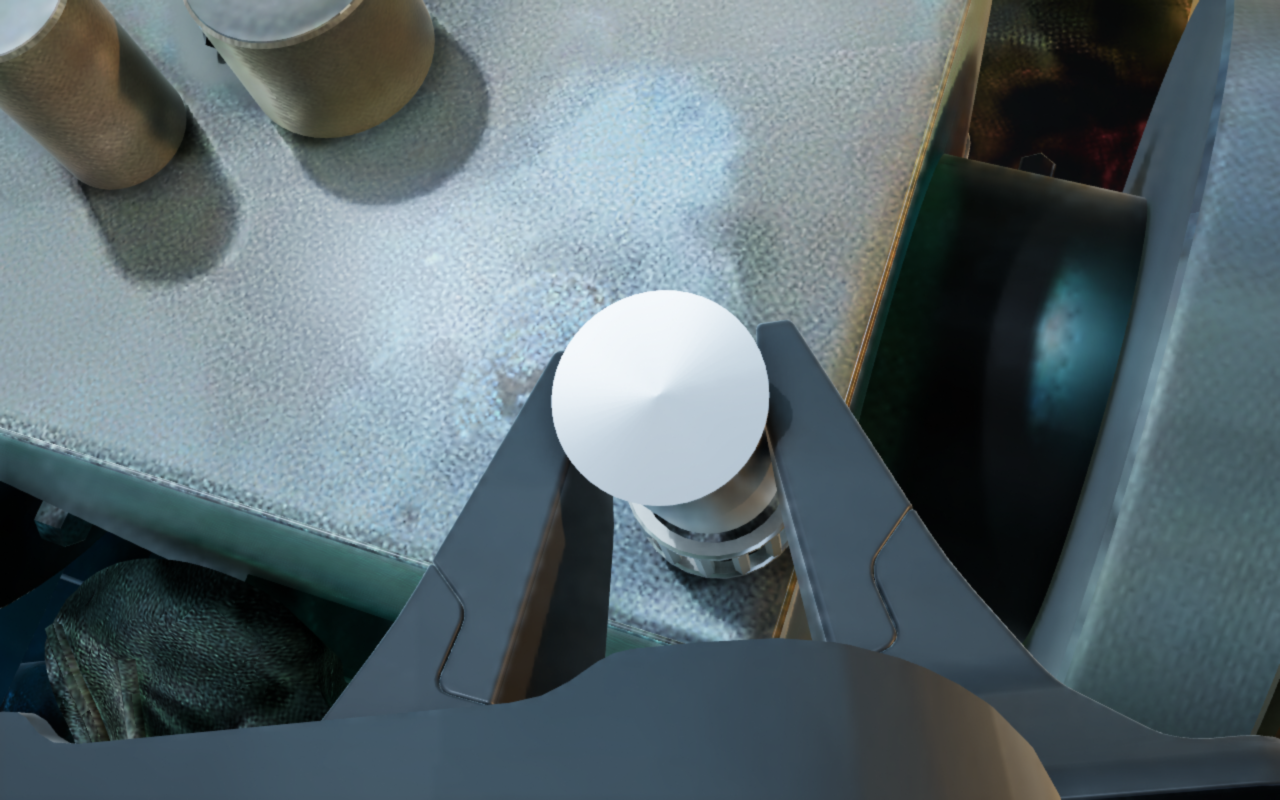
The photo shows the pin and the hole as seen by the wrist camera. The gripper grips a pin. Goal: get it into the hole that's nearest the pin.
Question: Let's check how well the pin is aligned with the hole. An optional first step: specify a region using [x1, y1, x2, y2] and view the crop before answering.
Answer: [520, 180, 1000, 660]
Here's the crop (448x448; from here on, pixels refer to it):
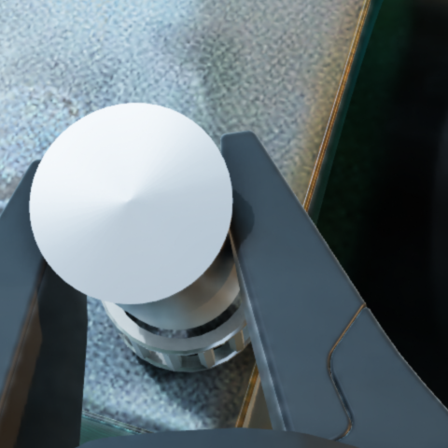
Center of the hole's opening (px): (180, 269)
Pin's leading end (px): (176, 260)
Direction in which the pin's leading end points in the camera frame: [0.16, 0.18, 0.97]
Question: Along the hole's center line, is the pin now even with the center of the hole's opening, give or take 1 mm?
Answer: No
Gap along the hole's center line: 6.0 mm
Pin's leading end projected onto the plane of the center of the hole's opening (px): (180, 271)
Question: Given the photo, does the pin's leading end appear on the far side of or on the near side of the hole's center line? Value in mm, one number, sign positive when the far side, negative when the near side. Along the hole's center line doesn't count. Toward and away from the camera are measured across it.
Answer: -0.3
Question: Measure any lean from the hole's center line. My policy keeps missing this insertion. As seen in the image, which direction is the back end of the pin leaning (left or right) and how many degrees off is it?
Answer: Left, 4 degrees
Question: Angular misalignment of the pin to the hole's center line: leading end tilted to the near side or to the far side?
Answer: Far side
